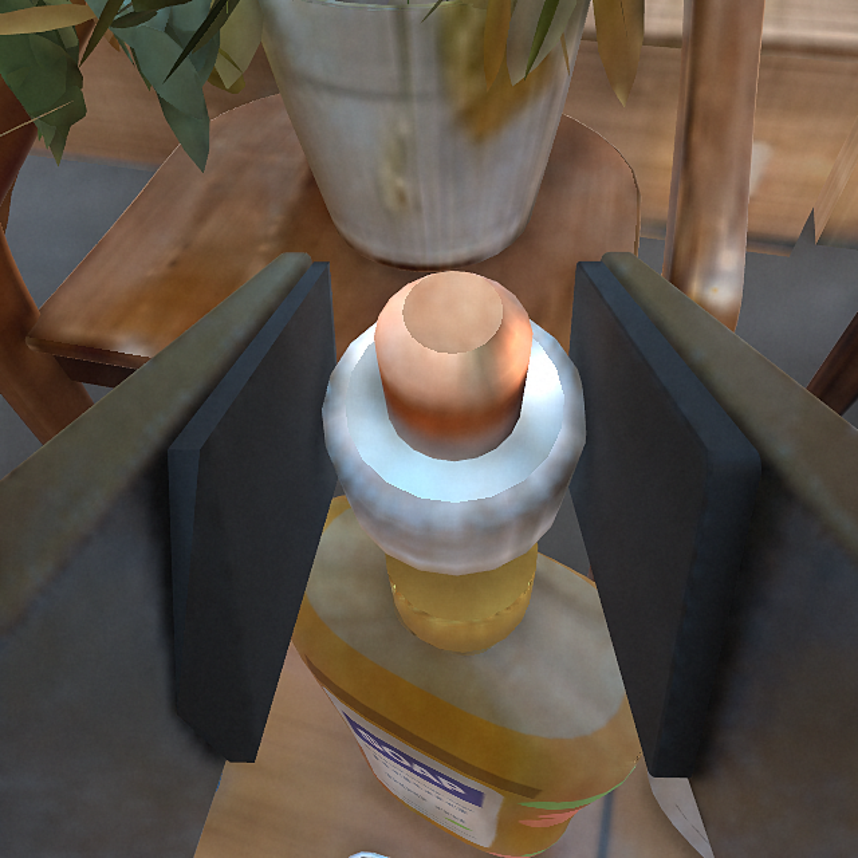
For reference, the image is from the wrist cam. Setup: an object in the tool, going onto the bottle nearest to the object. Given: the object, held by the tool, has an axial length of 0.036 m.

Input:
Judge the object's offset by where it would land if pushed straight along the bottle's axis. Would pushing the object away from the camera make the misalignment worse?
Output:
Yes

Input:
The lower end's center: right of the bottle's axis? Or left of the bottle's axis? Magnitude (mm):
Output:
Left, 0.5 mm

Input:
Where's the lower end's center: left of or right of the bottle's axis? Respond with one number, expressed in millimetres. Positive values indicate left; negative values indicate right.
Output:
0.5

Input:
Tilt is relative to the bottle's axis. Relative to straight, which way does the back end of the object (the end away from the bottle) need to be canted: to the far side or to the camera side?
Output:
Far side

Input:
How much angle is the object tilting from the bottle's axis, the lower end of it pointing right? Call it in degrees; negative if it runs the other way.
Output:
-0.5

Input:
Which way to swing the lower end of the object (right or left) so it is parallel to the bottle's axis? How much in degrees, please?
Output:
Right, 0.5°

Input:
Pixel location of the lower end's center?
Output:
(454, 464)

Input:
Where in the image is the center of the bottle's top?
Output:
(460, 546)

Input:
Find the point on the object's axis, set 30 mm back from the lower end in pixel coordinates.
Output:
(453, 347)

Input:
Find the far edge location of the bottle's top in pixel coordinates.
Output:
(458, 480)

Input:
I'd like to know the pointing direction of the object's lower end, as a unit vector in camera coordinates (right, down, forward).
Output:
[0.04, 0.44, 0.90]

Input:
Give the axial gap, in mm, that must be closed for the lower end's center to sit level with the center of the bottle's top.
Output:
22.5 mm

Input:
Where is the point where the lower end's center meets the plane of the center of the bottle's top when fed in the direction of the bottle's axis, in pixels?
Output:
(457, 537)
